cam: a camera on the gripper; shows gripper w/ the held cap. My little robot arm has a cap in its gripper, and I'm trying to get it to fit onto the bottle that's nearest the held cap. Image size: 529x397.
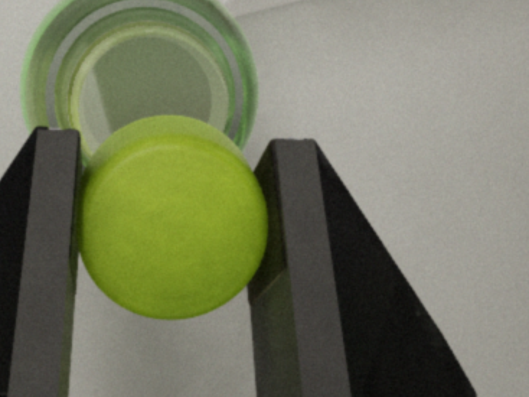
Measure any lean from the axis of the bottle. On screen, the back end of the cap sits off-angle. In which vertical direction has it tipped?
Down

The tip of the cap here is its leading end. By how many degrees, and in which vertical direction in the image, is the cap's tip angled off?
8° up

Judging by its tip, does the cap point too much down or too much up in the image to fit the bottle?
up

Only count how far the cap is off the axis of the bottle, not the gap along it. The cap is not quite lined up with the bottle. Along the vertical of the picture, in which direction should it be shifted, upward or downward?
Upward

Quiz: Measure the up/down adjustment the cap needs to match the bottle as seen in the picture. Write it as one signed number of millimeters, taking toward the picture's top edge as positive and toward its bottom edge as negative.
+15.3 mm

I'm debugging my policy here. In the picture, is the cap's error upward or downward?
Downward

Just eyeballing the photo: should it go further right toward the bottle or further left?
It should go further left.
